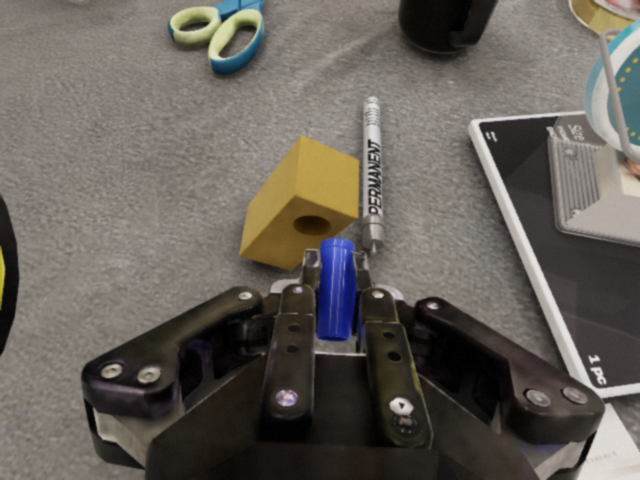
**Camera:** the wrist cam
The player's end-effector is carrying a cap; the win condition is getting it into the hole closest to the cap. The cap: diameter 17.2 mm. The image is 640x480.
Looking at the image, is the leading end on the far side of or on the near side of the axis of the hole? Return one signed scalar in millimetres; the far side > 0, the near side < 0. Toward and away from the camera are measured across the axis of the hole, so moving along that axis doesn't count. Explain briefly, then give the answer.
Leading end at (337, 244), hole at (312, 226)
Gap along the axis ≈ 9.6 mm
Pushed straight in, it lands at (338, 227)
Its miss has a component of 0.4 px to the near side
Scale that way ≈ 1.03 px/mm
Offset = 0.4 / 1.03 = 0.4 mm
Answer: -0.4
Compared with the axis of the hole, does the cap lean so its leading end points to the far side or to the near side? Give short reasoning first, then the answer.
If it were straight, the cap would be seen about 61° from end-on
It's seen about 68° from end-on
Its rear end leans 68 - 61 = 7° to the far side, so its leading end points to the near side
Answer: near side
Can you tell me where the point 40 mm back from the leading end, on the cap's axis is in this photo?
(333, 326)
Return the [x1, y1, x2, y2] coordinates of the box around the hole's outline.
[293, 215, 331, 235]
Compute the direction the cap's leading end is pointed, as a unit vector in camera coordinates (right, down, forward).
[0.06, -0.92, 0.38]
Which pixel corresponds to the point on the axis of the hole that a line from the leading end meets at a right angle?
(310, 242)
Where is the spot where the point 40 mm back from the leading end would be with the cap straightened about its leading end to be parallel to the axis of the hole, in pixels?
(333, 324)
